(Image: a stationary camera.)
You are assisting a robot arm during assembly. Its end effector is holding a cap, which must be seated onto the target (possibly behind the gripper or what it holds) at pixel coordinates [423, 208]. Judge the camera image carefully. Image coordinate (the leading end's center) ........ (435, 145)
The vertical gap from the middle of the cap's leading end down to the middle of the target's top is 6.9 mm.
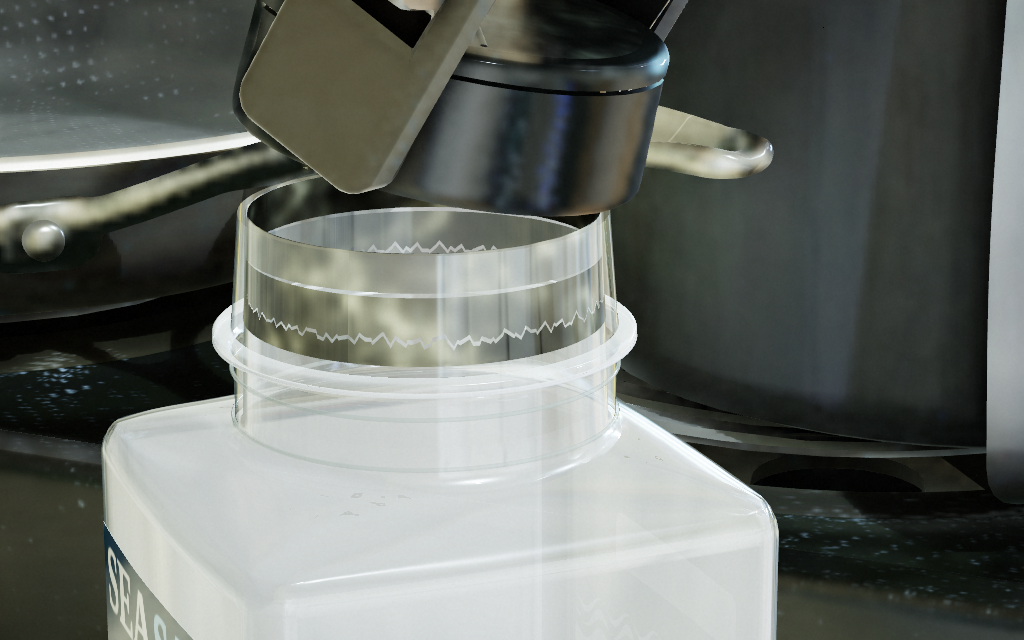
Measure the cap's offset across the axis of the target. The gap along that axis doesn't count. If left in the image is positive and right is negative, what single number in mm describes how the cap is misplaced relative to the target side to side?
-2 mm
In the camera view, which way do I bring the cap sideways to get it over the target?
To the left
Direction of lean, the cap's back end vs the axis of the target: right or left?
Right
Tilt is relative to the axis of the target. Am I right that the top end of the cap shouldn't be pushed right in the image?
Yes
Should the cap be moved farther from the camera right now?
No
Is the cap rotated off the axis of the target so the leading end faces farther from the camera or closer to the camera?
Farther
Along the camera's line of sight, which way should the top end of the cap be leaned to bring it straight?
Away from the camera
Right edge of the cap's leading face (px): (638, 185)
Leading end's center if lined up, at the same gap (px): (423, 156)
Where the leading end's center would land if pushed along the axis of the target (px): (436, 196)
